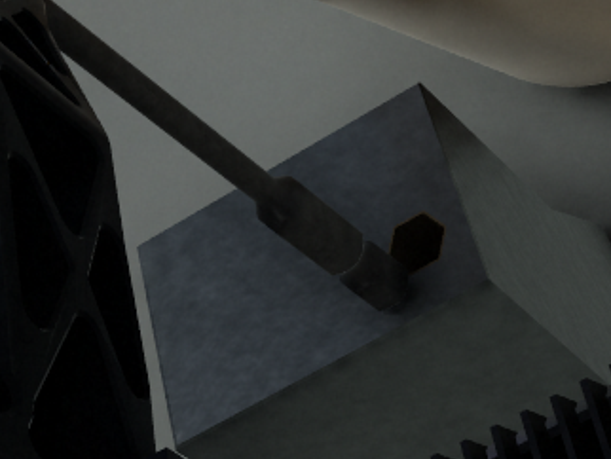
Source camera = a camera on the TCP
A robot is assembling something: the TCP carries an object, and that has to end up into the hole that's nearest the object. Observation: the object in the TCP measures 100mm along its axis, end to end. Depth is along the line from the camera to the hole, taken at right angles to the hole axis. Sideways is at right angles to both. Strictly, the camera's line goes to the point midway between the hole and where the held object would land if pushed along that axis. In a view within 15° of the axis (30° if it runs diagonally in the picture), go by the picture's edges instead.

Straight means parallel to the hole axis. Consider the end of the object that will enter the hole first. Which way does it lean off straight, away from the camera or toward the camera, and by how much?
Away from the camera, 2°

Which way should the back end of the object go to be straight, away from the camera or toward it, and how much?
Away from the camera, 2 degrees.

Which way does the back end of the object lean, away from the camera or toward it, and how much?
Toward the camera, 2 degrees.

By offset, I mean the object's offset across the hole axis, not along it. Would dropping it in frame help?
No
